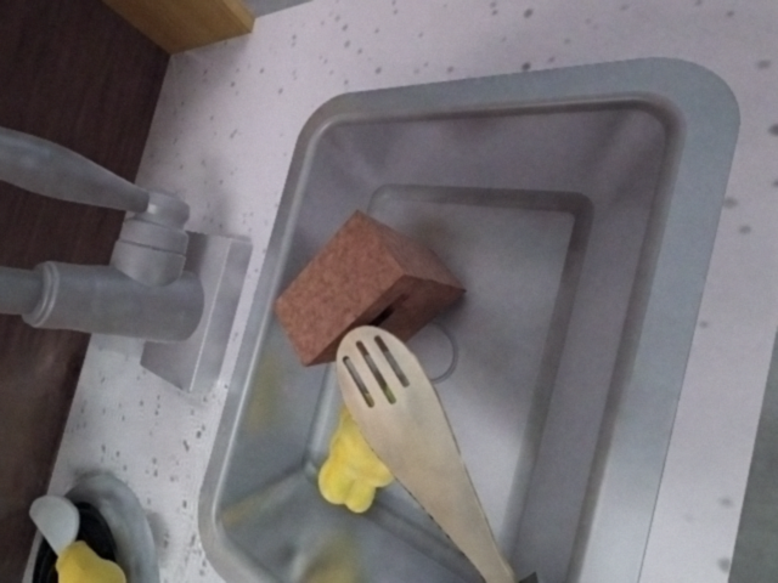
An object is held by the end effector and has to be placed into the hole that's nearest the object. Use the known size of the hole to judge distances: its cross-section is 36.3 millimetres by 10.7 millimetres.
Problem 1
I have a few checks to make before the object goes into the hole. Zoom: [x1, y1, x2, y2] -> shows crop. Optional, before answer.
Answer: [130, 123, 590, 583]
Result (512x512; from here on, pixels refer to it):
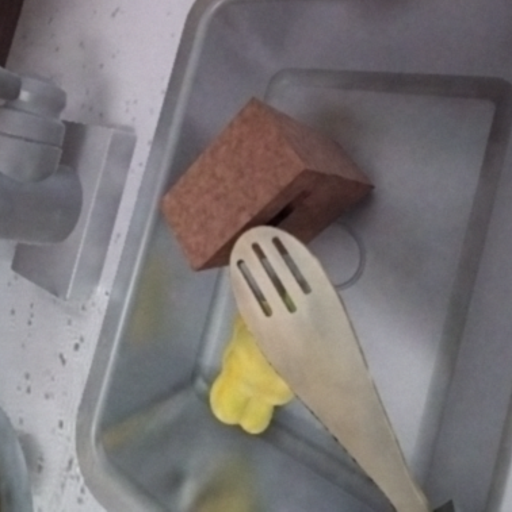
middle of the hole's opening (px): [277, 219]
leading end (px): [246, 231]
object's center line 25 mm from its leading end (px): [282, 292]
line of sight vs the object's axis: 71.5°
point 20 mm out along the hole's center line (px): [304, 260]
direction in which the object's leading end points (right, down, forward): [-0.53, -0.77, 0.36]
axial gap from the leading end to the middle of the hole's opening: 2 mm
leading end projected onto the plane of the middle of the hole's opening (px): [243, 227]
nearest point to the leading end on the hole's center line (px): [280, 223]
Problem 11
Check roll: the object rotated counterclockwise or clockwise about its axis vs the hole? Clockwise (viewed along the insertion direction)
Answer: clockwise
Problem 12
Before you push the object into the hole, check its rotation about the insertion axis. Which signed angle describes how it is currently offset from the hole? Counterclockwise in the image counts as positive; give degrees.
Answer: -19.9°
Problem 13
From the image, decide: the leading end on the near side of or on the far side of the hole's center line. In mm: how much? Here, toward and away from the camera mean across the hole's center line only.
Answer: 14 mm to the near side
